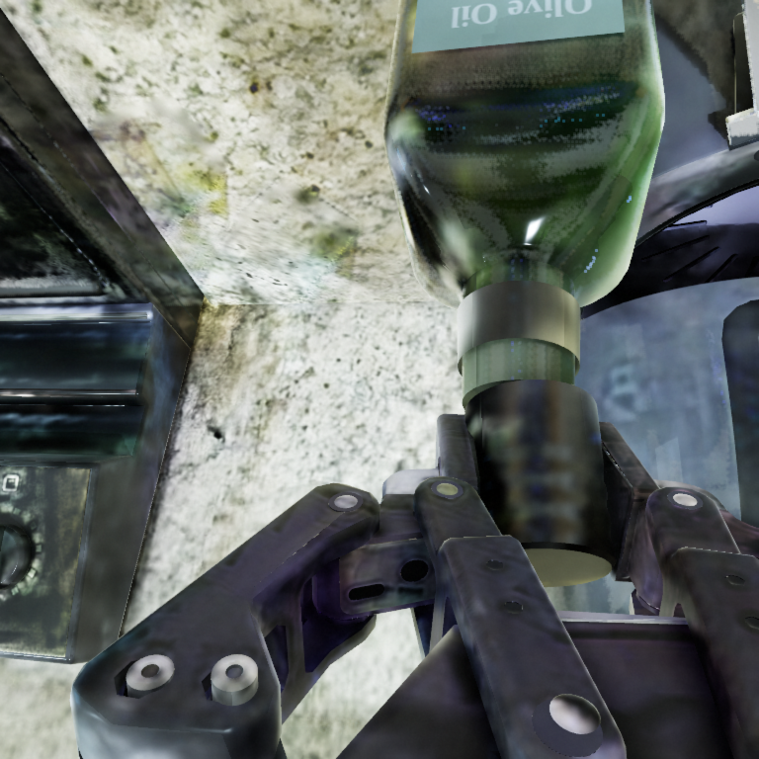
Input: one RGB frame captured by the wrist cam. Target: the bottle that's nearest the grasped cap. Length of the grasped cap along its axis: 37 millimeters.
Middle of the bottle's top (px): [517, 405]
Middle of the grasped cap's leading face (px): [529, 412]
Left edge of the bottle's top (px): [461, 404]
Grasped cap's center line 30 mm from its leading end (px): [537, 535]
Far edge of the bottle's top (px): [518, 427]
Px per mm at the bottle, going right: 4.1
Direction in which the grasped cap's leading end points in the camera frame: [0.06, -0.85, 0.52]
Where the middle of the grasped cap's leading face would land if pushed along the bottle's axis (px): [529, 397]
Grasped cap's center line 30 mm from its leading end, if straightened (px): [530, 538]

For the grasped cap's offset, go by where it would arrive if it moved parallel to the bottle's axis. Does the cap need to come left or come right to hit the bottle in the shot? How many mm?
Left, 2.8 mm

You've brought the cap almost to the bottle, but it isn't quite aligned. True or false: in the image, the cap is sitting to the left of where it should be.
False

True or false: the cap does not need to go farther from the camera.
False

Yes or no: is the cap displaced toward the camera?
Yes

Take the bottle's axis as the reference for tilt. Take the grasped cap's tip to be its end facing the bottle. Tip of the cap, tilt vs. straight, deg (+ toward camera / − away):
-4°
